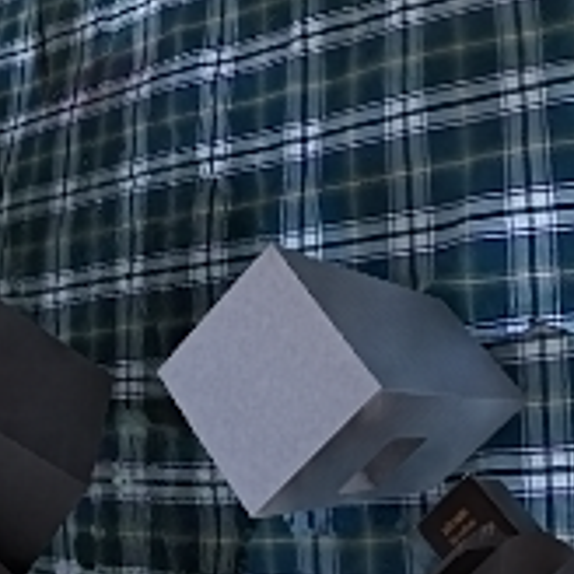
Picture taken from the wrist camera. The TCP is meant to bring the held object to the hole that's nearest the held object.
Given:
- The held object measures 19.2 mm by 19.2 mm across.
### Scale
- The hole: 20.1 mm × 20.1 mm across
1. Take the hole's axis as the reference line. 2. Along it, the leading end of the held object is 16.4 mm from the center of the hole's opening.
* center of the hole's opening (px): (383, 465)
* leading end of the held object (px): (455, 500)
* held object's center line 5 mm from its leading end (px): (468, 515)
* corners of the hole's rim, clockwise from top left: (334, 494), (392, 438), (429, 437), (374, 489)
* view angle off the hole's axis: 74.8°
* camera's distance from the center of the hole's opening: 20.8 cm
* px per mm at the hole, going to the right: 4.2
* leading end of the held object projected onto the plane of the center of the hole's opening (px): (413, 448)
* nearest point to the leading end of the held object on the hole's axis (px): (425, 519)
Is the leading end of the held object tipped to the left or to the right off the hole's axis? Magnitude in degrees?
0.5° right
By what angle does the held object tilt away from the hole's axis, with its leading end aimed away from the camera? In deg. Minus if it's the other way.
8.6
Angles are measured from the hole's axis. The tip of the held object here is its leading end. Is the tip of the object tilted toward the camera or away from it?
away
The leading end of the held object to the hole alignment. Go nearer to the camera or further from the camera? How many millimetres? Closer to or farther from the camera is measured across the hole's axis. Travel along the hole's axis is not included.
Hard to tell from this view: somewhere between 8 mm nearer and 6 mm further. I'd look again from closer, or from another side.
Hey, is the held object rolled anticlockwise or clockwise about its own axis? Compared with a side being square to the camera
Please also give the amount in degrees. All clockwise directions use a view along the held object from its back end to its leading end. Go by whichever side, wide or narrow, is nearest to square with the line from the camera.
19.8° anticlockwise
